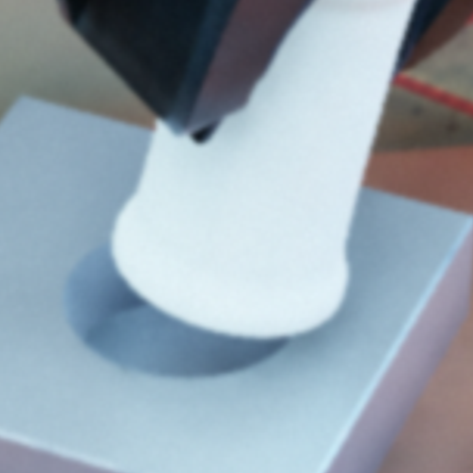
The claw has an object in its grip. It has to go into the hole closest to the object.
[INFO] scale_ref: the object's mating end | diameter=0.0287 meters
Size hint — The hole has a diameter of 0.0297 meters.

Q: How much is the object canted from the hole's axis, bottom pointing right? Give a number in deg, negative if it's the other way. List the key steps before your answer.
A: Bottom at x=226, y=270
30 mm back along its center line: x=283, y=61
If it were straight, that would be at x=233, y=68
The difference has a component of 49.4 px right
At about 8.6 px/mm, that's 49.4 / 8.6 = 5.7 mm
Its rear end leans asin(5.7 / 30) = 11° that way, so its bottom points left
Answer: -11
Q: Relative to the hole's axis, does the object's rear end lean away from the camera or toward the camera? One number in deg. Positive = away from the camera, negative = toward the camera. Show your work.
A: If it were straight, the object would be seen about 52° from end-on
It's seen about 58° from end-on
Its rear end leans 58 - 52 = 6° away from the camera, so its bottom points toward the camera
Answer: 6
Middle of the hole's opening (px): x=183, y=300
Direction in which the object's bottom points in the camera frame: [-0.20, 0.82, 0.53]
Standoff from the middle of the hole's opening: 7.7 mm
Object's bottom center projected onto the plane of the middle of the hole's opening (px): x=224, y=319
